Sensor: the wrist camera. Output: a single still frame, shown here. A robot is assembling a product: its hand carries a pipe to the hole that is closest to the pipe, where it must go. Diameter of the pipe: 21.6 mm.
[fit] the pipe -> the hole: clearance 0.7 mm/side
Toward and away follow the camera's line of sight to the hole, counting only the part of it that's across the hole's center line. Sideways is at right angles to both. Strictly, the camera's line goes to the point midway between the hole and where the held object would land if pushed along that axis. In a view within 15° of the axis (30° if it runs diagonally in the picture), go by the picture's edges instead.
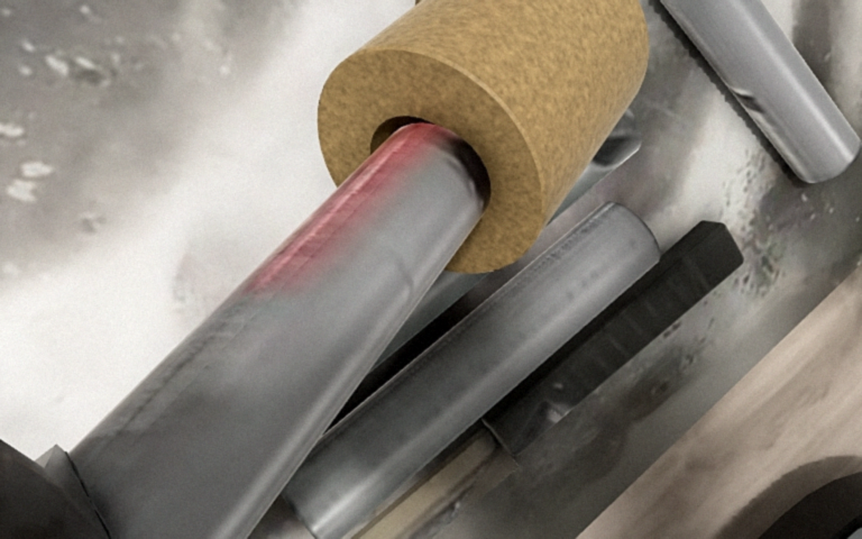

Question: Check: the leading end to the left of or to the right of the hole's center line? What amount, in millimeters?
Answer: right, 2 mm
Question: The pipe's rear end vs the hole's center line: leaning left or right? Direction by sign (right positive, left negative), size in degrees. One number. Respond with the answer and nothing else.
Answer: 1
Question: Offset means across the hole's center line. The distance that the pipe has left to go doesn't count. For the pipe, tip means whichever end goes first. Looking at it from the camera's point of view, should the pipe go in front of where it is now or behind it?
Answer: behind
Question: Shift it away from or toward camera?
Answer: Away
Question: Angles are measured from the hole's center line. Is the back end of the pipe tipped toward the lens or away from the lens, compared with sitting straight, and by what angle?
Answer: Toward the lens, 4°
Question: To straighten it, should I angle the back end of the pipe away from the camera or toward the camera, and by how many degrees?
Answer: Away from the camera, 4 degrees
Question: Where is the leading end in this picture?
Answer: (435, 177)
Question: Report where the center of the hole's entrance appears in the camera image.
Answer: (422, 172)
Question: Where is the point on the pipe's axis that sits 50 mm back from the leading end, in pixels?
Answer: (268, 370)
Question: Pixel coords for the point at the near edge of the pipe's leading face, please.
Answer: (468, 143)
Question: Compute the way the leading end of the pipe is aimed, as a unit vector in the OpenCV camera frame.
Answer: [0.45, -0.60, 0.66]
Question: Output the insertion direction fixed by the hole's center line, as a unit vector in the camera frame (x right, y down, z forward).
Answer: [0.50, -0.61, 0.61]
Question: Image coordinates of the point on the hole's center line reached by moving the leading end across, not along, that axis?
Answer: (417, 177)
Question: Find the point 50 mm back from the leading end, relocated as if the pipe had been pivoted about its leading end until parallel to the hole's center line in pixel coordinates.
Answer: (255, 373)
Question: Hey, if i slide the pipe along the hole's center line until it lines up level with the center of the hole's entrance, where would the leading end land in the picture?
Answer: (440, 172)
